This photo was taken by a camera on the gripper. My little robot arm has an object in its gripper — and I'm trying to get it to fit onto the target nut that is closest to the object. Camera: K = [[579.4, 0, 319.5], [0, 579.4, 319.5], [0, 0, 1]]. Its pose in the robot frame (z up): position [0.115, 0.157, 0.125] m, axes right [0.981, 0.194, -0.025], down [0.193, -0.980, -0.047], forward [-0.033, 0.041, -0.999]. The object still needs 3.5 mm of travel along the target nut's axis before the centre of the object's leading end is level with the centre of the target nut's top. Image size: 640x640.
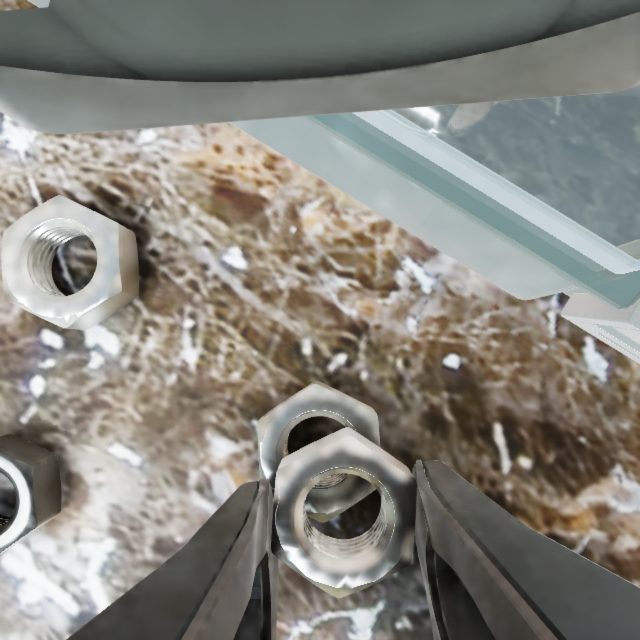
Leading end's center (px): (342, 498)
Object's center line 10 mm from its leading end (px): (343, 514)
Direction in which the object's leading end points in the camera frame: [0.02, 0.04, 1.00]
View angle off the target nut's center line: 10°
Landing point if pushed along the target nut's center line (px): (342, 494)
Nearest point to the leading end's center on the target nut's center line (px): (318, 457)
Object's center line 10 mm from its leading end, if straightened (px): (343, 514)
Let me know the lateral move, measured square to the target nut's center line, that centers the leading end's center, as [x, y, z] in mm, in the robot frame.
[-5.9, 6.7, 0.0]
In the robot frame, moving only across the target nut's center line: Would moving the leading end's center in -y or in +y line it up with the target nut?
+y
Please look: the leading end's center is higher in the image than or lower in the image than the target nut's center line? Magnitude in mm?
Lower, 8 mm
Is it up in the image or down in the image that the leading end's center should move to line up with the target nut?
Up
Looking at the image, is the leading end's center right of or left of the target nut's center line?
Right
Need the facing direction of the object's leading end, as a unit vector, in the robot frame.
[-0.01, 0.00, -1.00]
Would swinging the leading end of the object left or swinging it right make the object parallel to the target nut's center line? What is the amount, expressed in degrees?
0°
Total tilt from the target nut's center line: 0°
